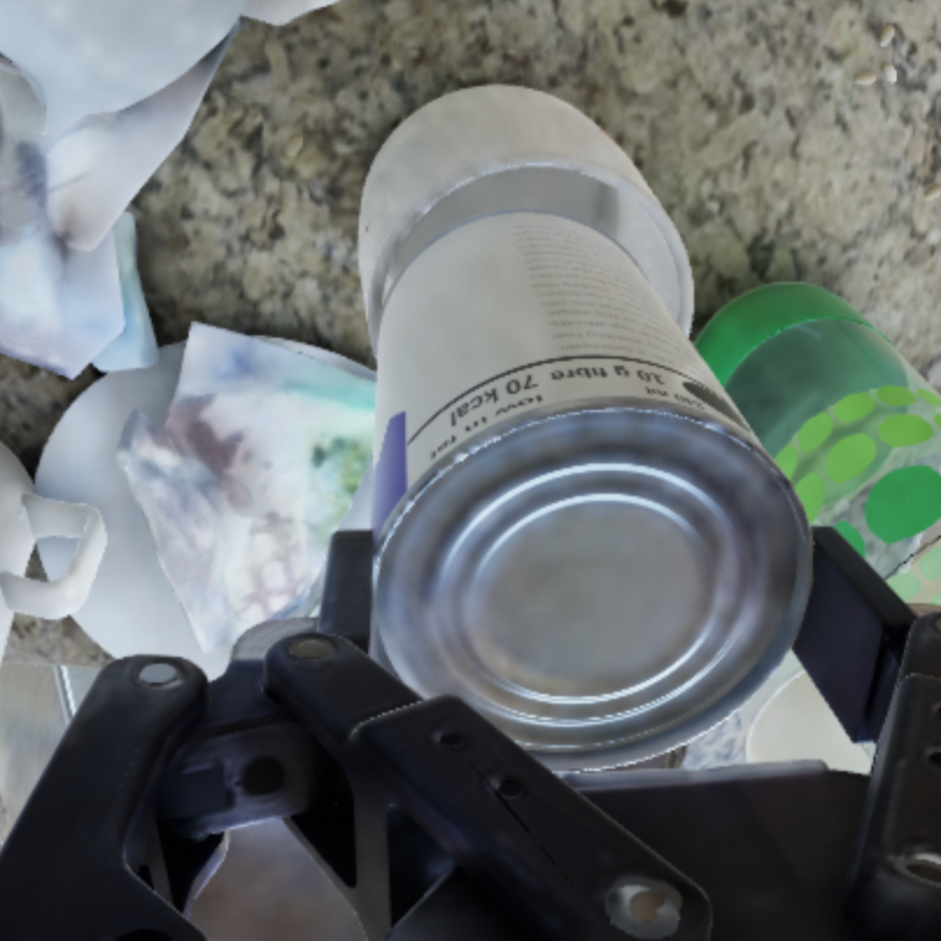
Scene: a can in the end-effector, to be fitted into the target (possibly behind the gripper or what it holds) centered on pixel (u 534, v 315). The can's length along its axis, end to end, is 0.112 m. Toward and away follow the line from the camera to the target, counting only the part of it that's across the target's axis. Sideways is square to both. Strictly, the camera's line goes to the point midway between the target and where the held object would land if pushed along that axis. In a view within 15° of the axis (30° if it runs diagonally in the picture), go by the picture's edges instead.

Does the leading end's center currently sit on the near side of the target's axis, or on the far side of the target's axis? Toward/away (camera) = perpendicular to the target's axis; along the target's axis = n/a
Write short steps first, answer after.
Leading end at (520, 346), target at (534, 315)
Gap along the axis ≈ 8.3 mm
Pushed straight in, it lands at (516, 334)
Its miss has a component of 12.0 px to the far side
Scale that way ≈ 3.41 px/mm
Offset = 12.0 / 3.41 = 3.5 mm
Answer: Far side

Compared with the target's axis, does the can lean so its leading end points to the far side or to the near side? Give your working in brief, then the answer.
If it were straight, the can would be seen about 25° from end-on
It's seen about 23° from end-on
Its back end leans 25 - 23 = 2° to the near side, so its leading end points to the far side
Answer: Far side

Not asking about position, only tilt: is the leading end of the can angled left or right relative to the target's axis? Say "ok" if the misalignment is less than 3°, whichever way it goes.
ok

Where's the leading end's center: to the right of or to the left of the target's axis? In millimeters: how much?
Left, 6.4 mm
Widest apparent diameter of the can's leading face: 285 px
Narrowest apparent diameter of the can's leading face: 262 px
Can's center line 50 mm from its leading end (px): (546, 435)
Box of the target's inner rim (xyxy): [380, 169, 683, 448]
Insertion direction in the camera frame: [-0.03, -0.56, 0.83]
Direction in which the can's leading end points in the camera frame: [-0.01, -0.53, 0.85]
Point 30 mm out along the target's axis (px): (552, 362)
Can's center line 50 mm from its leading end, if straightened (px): (549, 441)
